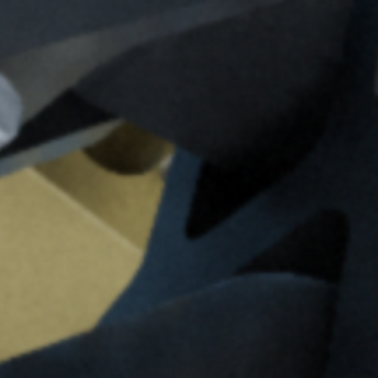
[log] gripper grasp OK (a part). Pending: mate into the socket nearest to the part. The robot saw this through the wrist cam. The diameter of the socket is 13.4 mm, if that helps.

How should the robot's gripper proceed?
Tilt the part's tail end 2 degrees down in the image and 11 degrees towards the camera, pivoting on its leading end. Move the part 9.1 mm up in the image. Then guide it straight in.
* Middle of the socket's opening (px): (113, 115)
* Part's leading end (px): (176, 180)
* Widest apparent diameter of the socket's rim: 131 px
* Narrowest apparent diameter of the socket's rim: 91 px
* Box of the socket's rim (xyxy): [59, 57, 166, 175]
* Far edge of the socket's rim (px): (150, 89)
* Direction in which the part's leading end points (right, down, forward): [-0.71, 0.61, 0.34]
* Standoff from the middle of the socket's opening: 1.8 mm
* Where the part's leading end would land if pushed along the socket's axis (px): (166, 187)
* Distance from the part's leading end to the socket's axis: 9.1 mm
